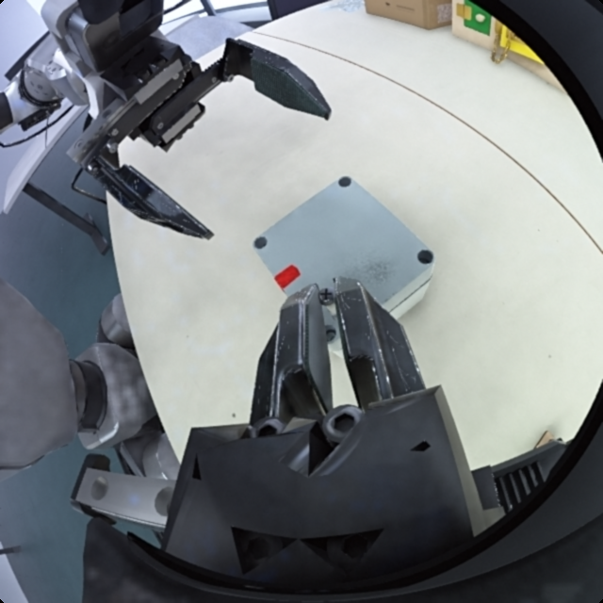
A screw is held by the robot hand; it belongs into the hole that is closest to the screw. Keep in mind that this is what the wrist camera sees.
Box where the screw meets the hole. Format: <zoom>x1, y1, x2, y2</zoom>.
<zoom>290, 270, 390, 370</zoom>
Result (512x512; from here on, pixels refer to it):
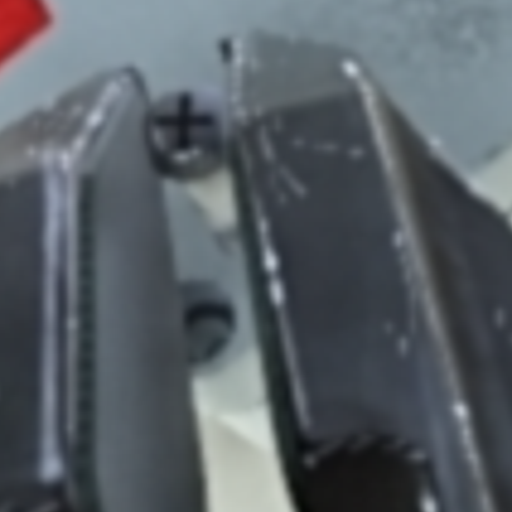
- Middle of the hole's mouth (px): [192, 321]
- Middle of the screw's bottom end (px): [244, 239]
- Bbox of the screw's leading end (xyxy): [219, 215, 268, 263]
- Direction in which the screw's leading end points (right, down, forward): [0.28, 0.39, 0.87]
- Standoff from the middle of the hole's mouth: 16.3 mm
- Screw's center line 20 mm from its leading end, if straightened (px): [202, 167]
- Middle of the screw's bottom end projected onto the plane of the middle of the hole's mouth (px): [269, 283]
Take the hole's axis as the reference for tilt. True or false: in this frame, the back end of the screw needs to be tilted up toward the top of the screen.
False
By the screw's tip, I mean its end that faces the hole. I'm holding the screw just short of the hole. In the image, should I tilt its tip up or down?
Up
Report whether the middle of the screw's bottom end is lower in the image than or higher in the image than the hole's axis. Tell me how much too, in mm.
Higher, 3.2 mm
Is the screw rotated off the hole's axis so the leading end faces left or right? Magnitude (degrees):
Right, 1°
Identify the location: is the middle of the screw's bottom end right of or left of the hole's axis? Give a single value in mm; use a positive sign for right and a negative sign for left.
+7.5
